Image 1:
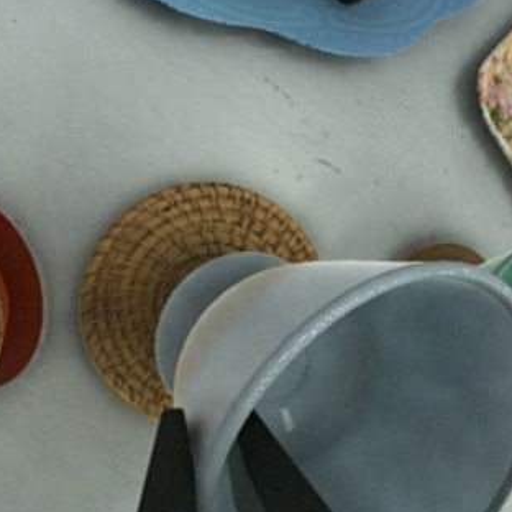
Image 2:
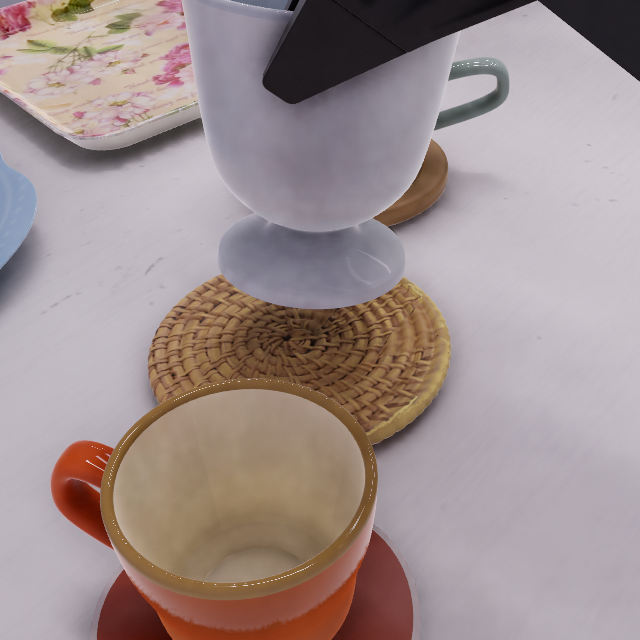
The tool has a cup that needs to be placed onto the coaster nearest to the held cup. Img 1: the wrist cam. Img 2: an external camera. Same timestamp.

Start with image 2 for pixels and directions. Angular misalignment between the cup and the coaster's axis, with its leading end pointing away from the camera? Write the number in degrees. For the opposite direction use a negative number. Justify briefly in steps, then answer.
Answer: Leading end at [311, 256]
50 mm back along its center line: [317, 120]
If it were straight, that would be at [301, 126]
The difference has a component of 5.9 px away from the camera
At about 1.47 px/mm, that's 5.9 / 1.47 = 4.0 mm
Its rear end leans asin(4.0 / 50) = 5° that way, so its leading end points toward the camera
Answer: -5

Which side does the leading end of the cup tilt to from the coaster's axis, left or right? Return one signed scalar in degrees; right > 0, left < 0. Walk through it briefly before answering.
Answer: Leading end at [311, 256]
50 mm back along its center line: [317, 120]
If it were straight, that would be at [301, 126]
The difference has a component of 17.0 px right
At about 3.17 px/mm, that's 17.0 / 3.17 = 5.4 mm
Its rear end leans asin(5.4 / 50) = 6° that way, so its leading end points left
Answer: -6

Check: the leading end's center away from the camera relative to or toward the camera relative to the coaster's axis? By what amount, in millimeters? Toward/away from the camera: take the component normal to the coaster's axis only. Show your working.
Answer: Image 2: leading end at [311, 256], coaster at [298, 338]
Image 1: leading end at [244, 341], coaster at [210, 311]
Let g be the gap along the axis, d the offset away from image 2's camera, and s the offset to the right in image 2
s ≈ 7.1 mm
In image 2 it looks 27.8 mm out along the axis: 0.76 g + 0.65 d - 0.01 s = 27.8
In image 1 it looks 0.8 mm across the axis (down is positive): -0.71 d + 0.71 s = 0.8
Solving: g = 31.6 mm, d = 6.0 mm
Answer: away, 6.0 mm

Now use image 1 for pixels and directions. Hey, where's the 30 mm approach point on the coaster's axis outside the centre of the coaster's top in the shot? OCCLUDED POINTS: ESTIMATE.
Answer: [225, 324]

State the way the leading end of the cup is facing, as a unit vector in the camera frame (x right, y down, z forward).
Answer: [-0.31, -0.08, 0.95]

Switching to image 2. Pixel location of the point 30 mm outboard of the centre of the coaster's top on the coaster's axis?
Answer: [292, 271]

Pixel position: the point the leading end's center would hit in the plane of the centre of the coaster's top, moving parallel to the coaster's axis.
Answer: [316, 326]

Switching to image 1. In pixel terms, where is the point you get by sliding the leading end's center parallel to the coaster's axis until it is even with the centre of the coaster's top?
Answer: [225, 326]
